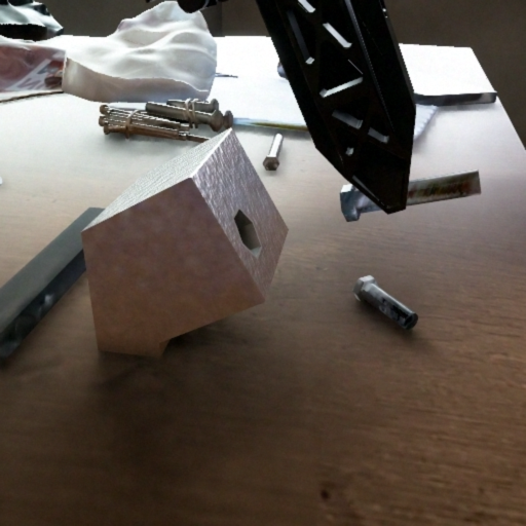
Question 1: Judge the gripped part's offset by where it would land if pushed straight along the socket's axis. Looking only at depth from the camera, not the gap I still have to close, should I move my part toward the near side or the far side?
Toward the far side.
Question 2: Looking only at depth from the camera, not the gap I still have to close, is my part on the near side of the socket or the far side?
It's on the near side.
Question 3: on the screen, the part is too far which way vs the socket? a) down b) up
a
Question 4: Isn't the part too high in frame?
No
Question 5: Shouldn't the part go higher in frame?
Yes
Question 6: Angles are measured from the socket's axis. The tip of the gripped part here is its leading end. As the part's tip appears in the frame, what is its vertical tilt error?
Tip tilted up
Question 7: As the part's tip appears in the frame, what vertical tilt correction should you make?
Tip tilted down
